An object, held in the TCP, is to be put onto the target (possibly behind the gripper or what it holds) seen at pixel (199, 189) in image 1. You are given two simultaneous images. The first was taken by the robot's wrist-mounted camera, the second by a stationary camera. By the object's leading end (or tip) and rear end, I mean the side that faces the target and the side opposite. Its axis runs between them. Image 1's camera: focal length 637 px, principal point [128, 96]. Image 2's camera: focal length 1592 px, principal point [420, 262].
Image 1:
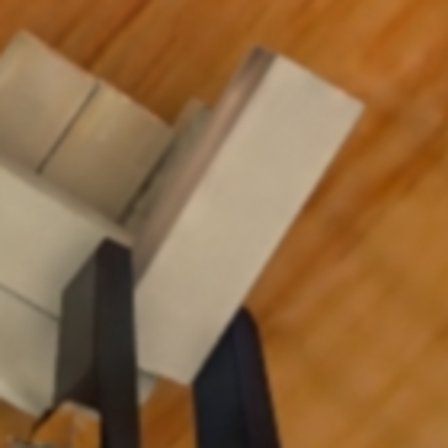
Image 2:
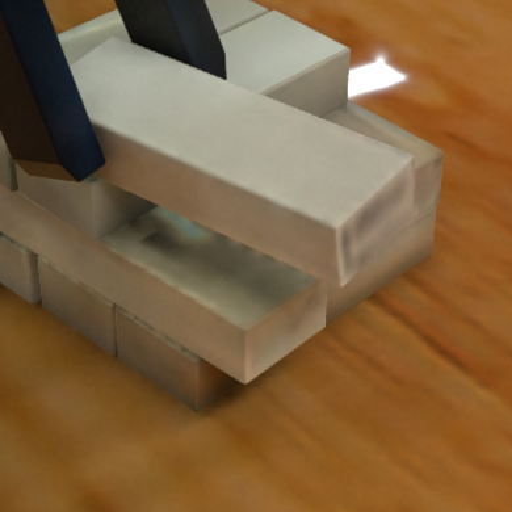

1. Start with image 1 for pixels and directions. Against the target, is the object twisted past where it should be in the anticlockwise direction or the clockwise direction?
anticlockwise

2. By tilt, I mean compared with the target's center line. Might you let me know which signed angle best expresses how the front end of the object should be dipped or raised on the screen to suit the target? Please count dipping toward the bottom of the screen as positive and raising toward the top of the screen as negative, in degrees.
+6.2°

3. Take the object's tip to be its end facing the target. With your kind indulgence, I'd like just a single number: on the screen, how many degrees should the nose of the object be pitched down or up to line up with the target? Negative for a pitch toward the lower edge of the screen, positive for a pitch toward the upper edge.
-6.2°

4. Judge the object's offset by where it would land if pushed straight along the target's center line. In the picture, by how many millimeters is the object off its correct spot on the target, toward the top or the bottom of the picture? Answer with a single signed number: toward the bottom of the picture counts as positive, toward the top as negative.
-1.9 mm

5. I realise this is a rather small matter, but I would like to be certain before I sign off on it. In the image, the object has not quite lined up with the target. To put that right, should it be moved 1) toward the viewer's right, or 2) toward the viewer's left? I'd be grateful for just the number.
1

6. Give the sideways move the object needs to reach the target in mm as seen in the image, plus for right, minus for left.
+1.1 mm

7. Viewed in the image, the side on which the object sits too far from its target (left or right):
Left

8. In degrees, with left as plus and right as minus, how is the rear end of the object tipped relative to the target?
-4.3°
